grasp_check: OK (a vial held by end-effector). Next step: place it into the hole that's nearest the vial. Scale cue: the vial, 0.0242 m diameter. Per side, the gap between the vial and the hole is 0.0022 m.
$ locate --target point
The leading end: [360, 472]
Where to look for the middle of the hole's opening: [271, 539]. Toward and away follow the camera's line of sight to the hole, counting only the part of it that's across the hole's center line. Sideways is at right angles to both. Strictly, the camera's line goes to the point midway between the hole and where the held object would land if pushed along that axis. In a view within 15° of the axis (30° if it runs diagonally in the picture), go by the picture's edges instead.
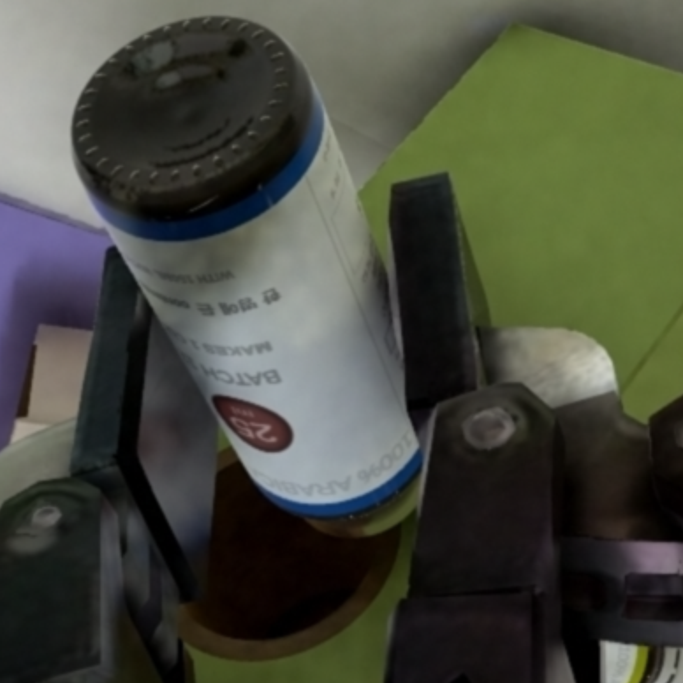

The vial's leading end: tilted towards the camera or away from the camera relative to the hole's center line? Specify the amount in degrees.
away, 4°
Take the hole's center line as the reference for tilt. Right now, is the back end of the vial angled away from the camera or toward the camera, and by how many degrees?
Toward the camera, 4 degrees
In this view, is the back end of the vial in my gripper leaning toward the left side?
Yes
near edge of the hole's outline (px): [308, 627]
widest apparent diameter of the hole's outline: 222 px
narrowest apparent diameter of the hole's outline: 180 px
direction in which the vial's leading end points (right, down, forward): [0.25, 0.63, 0.74]
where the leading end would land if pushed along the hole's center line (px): [375, 509]
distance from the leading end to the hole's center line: 14.0 mm
